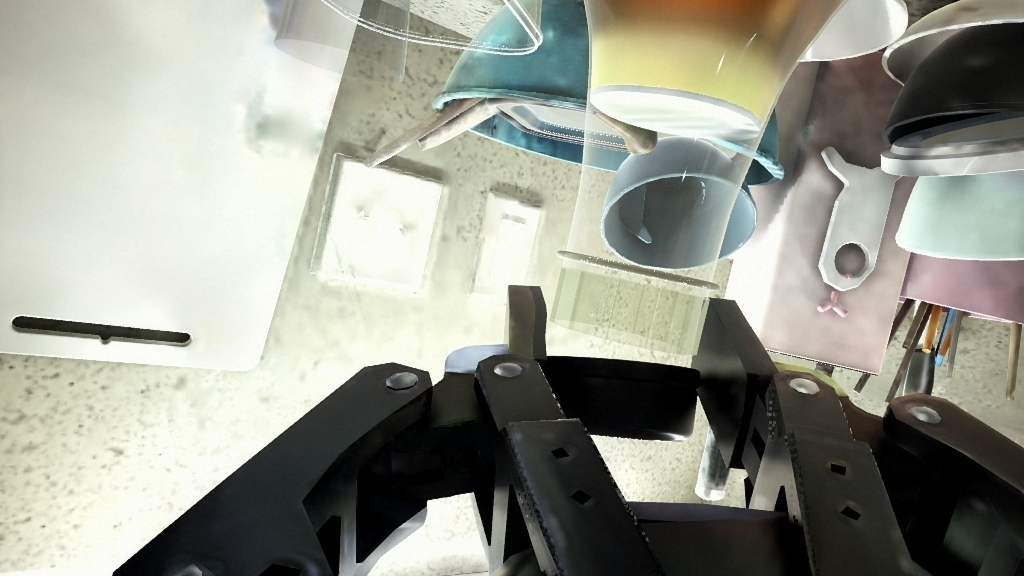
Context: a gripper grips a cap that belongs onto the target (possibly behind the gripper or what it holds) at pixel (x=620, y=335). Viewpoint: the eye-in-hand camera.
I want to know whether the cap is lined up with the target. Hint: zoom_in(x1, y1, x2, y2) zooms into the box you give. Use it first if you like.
zoom_in(480, 250, 750, 520)
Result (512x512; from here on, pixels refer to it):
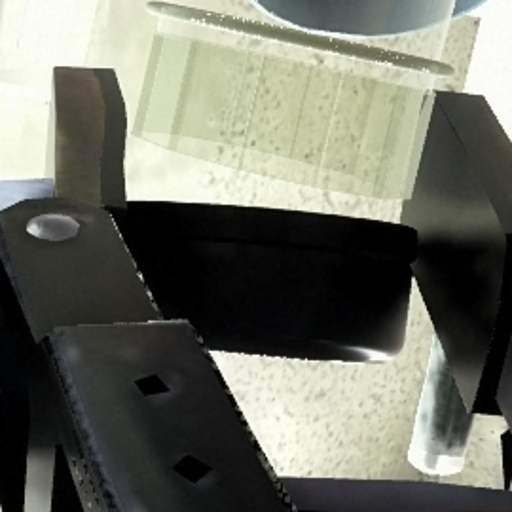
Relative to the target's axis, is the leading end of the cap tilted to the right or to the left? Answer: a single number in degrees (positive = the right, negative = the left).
-9
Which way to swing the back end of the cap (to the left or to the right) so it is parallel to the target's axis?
Left
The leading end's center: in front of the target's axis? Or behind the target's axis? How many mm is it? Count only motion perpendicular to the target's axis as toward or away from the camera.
Can't tell exactly from this view: probably between 8 mm in front and 4 mm behind. I'd look again from closer, or from another side.
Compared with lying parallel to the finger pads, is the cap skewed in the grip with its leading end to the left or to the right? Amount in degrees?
1° right
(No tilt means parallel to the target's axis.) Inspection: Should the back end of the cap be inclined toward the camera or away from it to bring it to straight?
The back end should be inclined 11° away from the camera.
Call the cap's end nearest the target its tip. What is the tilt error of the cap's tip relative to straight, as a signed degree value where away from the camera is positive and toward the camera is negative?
+11°
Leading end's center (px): [253, 217]
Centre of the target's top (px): [265, 162]
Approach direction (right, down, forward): [0.22, -0.97, -0.05]
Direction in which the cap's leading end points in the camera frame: [0.09, -0.98, 0.16]
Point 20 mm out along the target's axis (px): [229, 319]
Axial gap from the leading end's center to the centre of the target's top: 7 mm
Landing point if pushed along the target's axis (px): [265, 163]
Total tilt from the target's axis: 14°
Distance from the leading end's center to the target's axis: 0 mm
